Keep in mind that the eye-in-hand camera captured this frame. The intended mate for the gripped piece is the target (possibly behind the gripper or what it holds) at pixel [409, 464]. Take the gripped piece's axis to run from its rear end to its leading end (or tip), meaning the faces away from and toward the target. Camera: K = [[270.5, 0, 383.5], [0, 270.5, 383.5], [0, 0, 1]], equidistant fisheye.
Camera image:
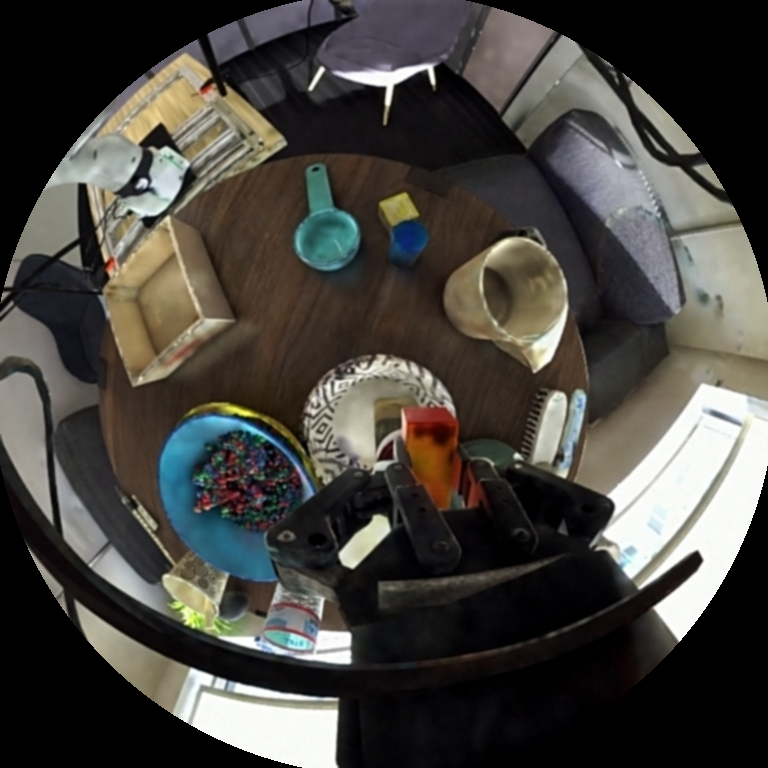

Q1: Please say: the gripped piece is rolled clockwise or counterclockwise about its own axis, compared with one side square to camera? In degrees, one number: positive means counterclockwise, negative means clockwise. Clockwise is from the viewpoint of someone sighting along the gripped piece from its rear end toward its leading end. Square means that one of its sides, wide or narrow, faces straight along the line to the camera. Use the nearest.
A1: -21

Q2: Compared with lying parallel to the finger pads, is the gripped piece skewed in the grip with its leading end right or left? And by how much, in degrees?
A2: 0°

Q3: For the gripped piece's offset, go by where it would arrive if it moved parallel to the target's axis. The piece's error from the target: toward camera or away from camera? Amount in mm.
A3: Toward camera, 8 mm.

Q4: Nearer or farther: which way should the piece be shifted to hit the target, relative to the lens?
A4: Farther
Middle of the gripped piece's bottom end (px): [422, 449]
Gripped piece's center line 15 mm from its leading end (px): [426, 459]
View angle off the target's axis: 29°
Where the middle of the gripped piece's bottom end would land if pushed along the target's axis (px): [422, 448]
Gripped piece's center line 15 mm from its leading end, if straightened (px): [426, 459]
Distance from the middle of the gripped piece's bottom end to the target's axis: 14 mm
